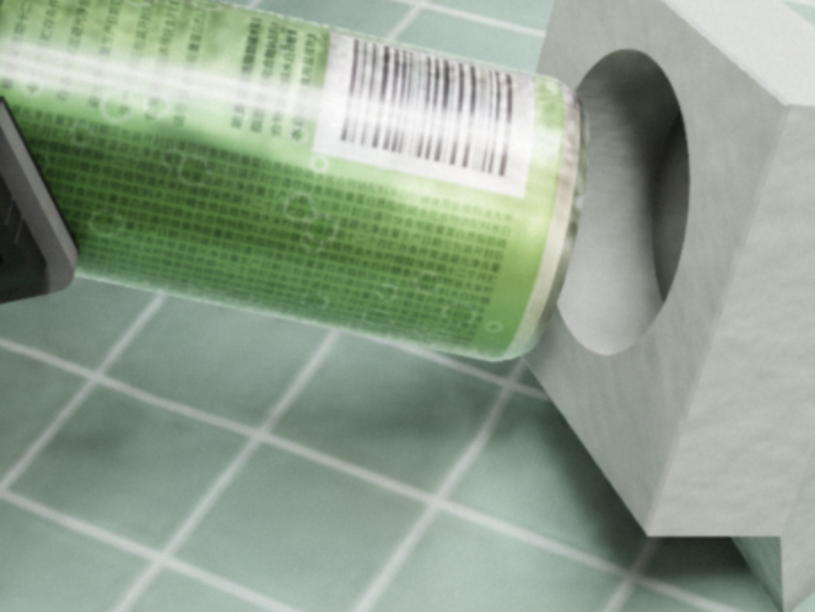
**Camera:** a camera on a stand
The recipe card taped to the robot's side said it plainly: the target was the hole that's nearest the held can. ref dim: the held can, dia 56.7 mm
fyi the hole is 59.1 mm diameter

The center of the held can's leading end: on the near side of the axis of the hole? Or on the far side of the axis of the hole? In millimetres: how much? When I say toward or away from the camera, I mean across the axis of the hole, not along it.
9.0 mm to the far side

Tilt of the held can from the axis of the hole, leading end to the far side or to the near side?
near side

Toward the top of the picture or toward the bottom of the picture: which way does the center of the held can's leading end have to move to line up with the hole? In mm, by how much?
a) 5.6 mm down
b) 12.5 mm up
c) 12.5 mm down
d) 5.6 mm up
d

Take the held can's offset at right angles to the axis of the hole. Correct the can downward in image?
No

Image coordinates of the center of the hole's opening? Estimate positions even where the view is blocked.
x=611, y=202

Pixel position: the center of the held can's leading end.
x=550, y=226

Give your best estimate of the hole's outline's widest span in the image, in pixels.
306

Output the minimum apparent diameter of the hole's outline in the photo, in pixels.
143

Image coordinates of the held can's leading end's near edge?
x=580, y=224

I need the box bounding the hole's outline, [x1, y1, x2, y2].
[544, 49, 689, 354]

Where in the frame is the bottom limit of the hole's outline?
x=599, y=353

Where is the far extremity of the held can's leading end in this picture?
x=523, y=227

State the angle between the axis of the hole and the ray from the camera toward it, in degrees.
62

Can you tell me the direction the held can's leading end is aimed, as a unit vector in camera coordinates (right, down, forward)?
[0.97, 0.20, 0.16]

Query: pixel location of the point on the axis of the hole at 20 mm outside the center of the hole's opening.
x=518, y=194

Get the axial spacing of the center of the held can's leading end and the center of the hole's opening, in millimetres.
8.4

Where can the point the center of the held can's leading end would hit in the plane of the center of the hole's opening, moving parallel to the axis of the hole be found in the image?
x=588, y=229

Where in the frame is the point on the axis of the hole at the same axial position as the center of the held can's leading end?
x=572, y=199
